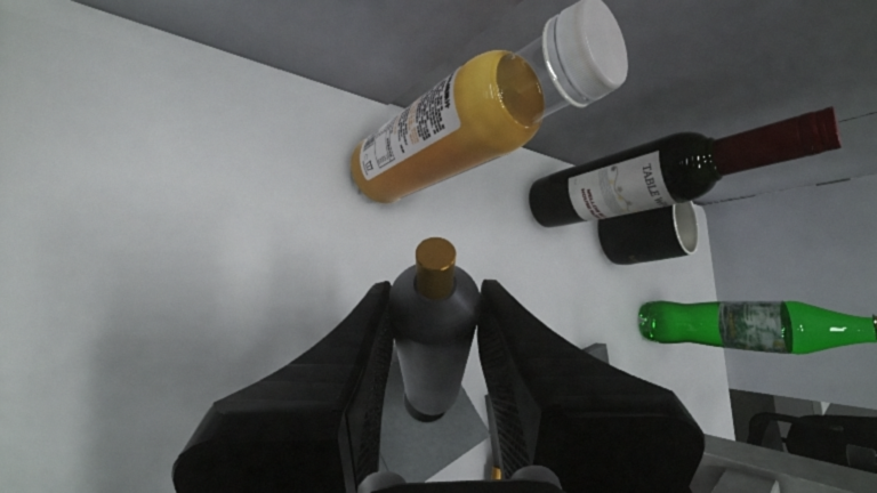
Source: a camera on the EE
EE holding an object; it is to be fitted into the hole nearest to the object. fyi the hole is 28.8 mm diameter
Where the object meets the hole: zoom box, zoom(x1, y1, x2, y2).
zoom(340, 270, 520, 450)
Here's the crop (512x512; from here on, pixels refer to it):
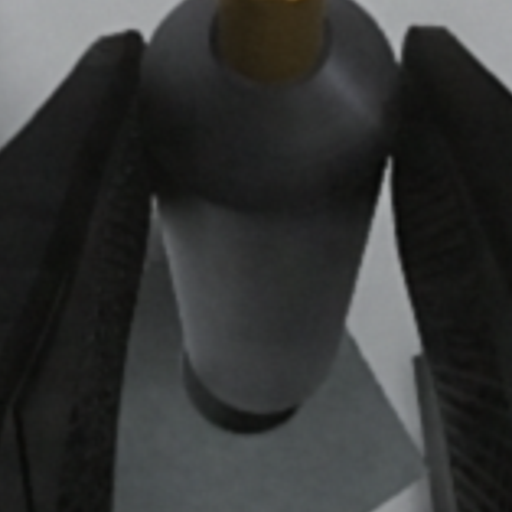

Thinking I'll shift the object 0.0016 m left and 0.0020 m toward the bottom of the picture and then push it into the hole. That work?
No. Tilt the object's tail end 9° toward the bottom of the picture, pivoting on its leading end. Then make that move, and guide it straight in.

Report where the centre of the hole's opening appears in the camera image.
[248, 358]

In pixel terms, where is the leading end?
[262, 331]

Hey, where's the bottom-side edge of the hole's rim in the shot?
[247, 434]

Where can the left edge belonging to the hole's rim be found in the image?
[180, 358]

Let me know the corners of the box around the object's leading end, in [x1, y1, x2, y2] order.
[185, 255, 339, 414]

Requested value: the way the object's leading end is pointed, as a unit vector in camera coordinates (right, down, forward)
[-0.02, 0.58, 0.82]

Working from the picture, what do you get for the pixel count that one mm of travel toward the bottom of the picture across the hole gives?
5.1

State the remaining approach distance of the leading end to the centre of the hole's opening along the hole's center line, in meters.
Hard to tell when looking along the axis: roughly 0.0200 to 0.0450 m. A look from the side would help.

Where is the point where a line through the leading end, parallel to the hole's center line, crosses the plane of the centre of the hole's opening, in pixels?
[256, 348]

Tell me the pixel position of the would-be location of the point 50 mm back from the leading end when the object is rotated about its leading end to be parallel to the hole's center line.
[277, 294]
